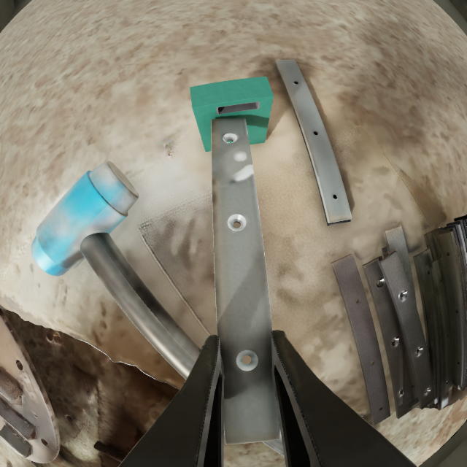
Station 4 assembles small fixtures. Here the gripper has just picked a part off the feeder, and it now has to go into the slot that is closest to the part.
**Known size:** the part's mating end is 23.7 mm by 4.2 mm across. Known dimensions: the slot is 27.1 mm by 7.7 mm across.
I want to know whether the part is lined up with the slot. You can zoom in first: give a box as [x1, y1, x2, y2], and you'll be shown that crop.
[140, 70, 320, 250]
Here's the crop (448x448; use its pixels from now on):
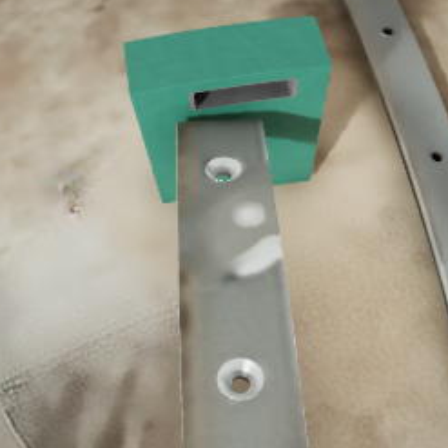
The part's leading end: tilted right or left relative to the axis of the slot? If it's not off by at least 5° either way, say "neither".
neither
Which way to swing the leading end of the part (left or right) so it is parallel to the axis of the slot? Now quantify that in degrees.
left, 4°
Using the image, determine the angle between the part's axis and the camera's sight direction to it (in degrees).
38°
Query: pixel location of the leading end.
(219, 125)
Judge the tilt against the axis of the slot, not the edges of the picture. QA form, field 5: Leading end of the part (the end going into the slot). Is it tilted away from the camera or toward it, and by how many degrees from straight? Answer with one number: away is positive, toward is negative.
17°
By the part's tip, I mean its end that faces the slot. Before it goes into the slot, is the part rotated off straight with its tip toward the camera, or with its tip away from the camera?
It's rotated with its tip away from the camera.
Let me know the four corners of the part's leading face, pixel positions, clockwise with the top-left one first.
(176, 121), (262, 118), (261, 130), (177, 133)
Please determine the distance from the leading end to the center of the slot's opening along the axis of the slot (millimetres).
5 mm
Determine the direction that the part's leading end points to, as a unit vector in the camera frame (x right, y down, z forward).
[-0.06, -0.91, 0.41]
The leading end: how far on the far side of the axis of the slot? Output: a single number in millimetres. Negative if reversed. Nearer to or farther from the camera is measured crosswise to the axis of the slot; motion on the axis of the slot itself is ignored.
6
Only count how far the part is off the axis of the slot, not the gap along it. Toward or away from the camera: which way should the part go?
Toward the camera
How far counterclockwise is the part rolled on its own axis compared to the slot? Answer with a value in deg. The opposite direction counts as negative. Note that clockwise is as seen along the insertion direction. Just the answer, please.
-4
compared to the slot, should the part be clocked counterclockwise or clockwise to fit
counterclockwise
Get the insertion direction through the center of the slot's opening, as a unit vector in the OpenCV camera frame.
[-0.17, -0.98, 0.14]
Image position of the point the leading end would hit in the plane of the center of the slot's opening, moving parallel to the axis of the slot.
(216, 112)
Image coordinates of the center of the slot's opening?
(243, 94)
